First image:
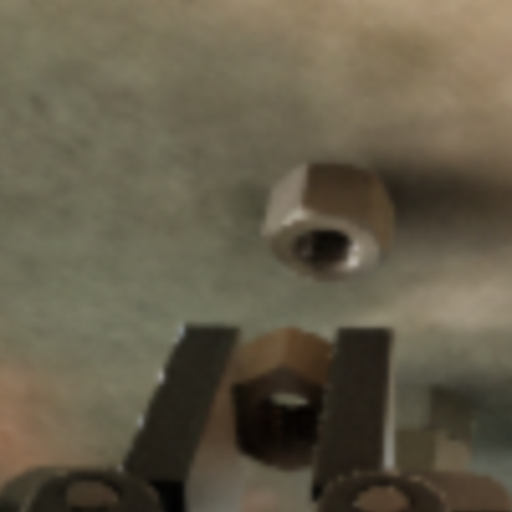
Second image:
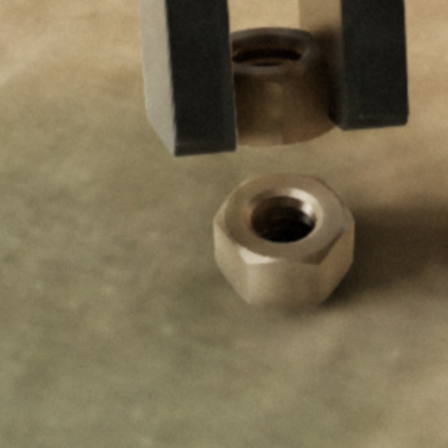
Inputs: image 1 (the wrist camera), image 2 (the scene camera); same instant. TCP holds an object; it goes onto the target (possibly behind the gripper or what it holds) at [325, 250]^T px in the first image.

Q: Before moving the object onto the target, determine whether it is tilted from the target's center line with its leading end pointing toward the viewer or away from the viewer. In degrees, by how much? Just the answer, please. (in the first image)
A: away, 20.7°
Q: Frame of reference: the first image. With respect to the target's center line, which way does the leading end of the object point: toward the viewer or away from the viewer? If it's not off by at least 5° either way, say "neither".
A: away
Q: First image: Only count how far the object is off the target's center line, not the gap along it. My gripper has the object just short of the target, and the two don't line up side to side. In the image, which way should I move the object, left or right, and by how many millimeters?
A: Right, 1.6 mm
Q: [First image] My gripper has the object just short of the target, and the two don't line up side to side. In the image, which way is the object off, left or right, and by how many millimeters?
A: Left, 1.6 mm
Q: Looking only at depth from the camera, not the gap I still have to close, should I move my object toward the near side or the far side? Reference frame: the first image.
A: Toward the near side.
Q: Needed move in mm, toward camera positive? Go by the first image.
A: 2.0 mm
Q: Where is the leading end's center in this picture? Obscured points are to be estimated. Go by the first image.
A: [292, 377]
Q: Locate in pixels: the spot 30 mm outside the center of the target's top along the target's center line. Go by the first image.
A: [294, 460]
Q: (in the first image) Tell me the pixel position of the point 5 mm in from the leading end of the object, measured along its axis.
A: [288, 403]
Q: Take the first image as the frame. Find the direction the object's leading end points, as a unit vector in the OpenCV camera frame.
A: [0.06, -0.45, 0.89]
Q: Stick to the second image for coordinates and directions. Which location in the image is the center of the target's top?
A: [283, 215]
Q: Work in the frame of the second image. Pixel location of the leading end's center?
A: [268, 121]
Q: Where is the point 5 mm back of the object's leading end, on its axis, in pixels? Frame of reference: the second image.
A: [267, 81]
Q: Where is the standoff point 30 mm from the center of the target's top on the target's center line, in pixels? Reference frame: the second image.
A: [282, 30]
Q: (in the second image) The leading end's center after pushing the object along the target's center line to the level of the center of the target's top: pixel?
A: [269, 227]
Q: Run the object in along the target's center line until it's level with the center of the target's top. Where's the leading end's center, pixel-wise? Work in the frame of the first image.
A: [311, 257]
